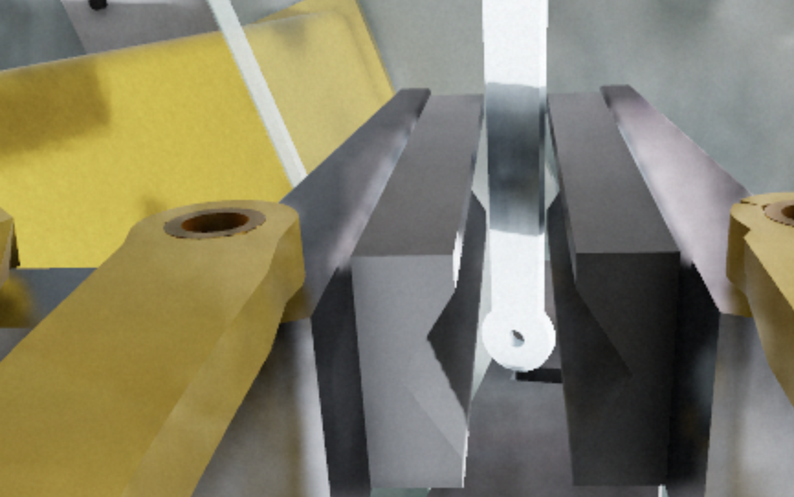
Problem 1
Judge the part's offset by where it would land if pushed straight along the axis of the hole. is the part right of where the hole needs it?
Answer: no
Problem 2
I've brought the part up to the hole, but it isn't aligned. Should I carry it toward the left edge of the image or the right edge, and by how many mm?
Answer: The right edge, 6 mm
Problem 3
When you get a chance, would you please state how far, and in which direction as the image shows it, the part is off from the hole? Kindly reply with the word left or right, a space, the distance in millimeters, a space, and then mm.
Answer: left 6 mm
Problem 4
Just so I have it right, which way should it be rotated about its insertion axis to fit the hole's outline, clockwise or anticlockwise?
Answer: Anticlockwise
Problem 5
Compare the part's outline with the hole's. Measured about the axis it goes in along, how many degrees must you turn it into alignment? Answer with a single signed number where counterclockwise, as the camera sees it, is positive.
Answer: +11.8 degrees
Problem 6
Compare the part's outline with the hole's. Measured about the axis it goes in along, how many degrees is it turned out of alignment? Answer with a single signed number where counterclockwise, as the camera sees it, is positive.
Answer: -11.8 degrees
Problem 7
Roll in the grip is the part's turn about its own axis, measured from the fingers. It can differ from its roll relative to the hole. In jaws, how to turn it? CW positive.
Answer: -22.0°
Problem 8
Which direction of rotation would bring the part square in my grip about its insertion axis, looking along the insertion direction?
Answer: Counterclockwise
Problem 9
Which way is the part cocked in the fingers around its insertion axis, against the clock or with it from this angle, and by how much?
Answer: With the clock, 22.0°
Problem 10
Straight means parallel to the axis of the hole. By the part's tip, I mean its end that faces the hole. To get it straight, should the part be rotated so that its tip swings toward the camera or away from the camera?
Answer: Toward the camera
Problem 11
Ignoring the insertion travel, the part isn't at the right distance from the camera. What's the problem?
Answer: It's too far from the camera.
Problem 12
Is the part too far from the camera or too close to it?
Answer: Too far from the camera, by 3 mm.
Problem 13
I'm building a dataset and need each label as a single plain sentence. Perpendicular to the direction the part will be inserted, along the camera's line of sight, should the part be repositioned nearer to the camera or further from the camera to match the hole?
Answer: It should be repositioned nearer to the camera.
